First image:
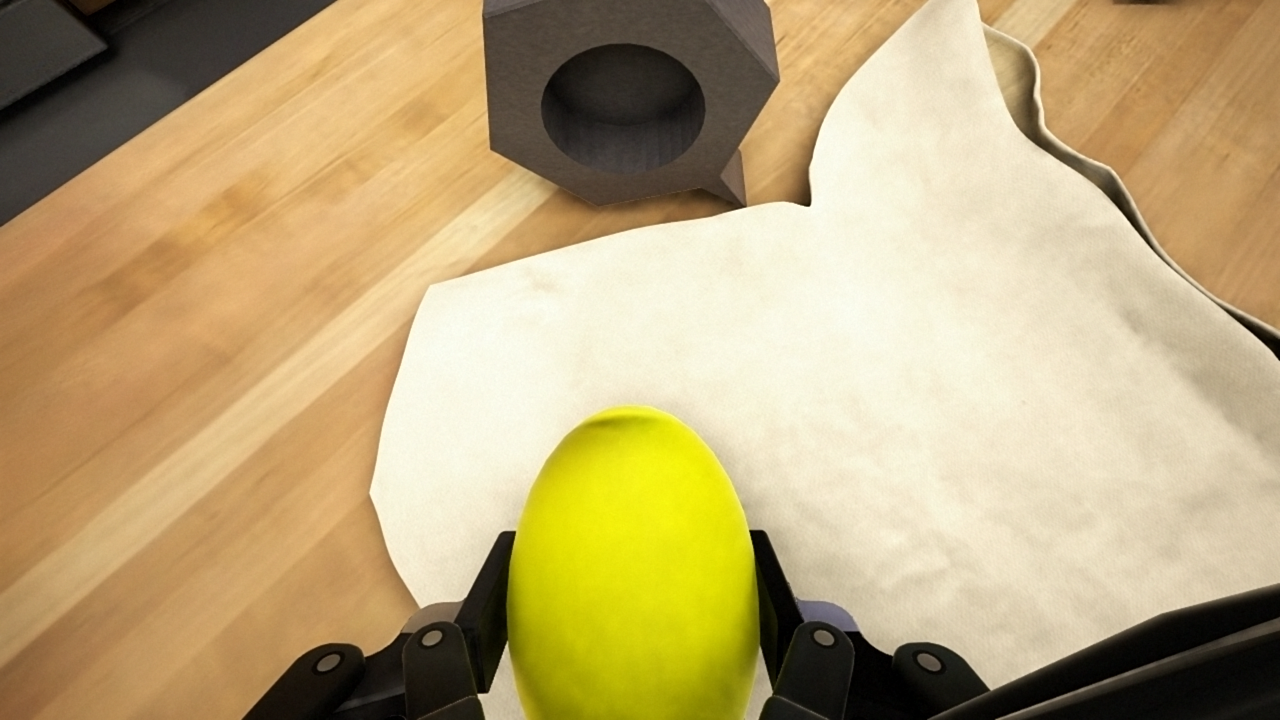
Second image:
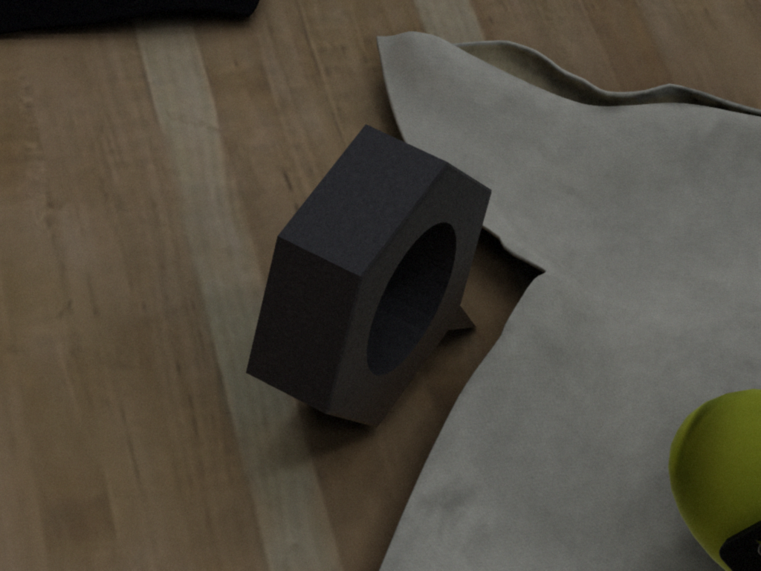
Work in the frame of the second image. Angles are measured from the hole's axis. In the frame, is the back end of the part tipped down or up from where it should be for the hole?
down

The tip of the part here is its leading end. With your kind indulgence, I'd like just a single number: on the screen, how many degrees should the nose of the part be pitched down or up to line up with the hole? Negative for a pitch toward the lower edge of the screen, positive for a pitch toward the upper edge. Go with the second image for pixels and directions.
-4°

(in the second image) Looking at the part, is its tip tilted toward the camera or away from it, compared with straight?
toward
